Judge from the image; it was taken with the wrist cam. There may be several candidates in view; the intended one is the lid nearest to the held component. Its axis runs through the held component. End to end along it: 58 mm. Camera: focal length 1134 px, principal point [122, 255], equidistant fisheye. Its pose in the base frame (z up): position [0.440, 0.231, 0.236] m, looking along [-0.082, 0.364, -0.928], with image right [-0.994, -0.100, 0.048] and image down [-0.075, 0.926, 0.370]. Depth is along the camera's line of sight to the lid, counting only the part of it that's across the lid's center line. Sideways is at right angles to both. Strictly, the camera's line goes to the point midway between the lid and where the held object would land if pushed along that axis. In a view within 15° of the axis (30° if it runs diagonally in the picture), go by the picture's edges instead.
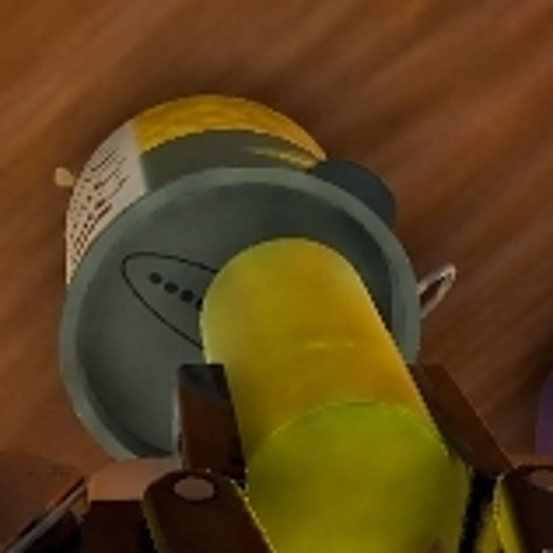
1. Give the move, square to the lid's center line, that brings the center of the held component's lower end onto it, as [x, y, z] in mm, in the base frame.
[5.7, 7.2, 0.0]

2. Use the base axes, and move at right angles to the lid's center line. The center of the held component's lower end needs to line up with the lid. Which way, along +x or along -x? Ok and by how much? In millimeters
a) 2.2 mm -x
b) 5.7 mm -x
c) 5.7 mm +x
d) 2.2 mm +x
c

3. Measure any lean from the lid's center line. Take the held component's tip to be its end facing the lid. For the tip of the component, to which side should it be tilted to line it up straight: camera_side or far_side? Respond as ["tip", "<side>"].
["tip", "camera_side"]

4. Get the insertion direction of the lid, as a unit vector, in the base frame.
[0.00, 0.00, -1.00]

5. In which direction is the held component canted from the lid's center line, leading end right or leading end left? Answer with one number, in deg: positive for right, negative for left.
2

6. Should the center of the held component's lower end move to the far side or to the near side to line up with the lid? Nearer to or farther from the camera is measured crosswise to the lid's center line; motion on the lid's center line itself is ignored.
far side

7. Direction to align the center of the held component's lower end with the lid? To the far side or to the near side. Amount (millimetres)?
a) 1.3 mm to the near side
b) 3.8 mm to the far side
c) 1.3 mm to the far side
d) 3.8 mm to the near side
b

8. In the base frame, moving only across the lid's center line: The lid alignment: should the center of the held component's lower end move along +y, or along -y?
+y

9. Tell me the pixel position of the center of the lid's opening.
[243, 343]

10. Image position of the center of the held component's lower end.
[284, 317]

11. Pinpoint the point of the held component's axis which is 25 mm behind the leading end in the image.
[306, 384]

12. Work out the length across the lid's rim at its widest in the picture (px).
331

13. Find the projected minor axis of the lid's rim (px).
293

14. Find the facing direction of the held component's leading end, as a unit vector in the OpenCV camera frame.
[0.00, -0.36, 0.93]

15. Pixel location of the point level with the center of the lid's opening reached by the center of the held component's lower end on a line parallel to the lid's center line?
[281, 309]

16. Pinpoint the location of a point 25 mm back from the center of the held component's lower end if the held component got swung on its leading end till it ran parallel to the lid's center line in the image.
[313, 385]

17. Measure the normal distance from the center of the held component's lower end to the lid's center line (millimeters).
9.2
